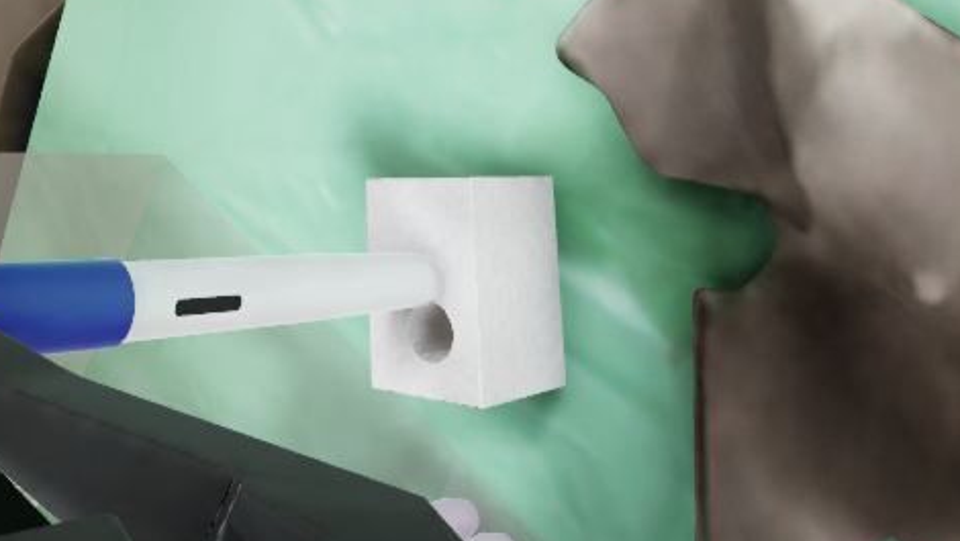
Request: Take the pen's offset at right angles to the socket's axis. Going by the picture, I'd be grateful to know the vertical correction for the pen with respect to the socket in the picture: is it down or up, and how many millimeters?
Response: Down, 10.5 mm

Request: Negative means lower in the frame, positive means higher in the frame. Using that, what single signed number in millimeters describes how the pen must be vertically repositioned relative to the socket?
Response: -10.5 mm

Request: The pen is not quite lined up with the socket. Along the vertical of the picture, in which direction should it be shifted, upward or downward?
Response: Downward

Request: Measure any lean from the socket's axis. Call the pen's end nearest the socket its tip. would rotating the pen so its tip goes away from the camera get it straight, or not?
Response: no
